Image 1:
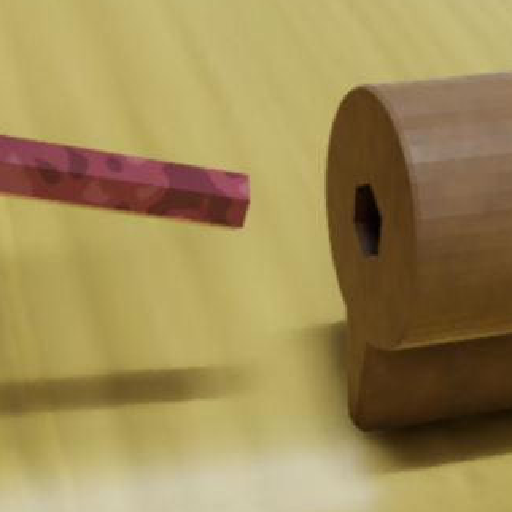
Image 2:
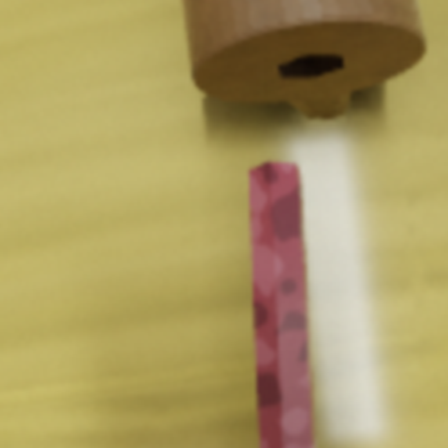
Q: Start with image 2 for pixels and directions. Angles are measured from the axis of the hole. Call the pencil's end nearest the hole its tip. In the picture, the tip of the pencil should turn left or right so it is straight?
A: left
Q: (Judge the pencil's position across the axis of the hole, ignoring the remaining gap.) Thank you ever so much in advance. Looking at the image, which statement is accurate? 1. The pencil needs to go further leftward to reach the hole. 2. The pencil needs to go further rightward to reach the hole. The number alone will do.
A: 2
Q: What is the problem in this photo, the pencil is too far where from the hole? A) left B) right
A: A
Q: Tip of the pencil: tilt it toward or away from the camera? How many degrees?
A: Toward, 14°
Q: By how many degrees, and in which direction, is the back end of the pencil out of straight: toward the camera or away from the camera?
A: 14°, toward the camera
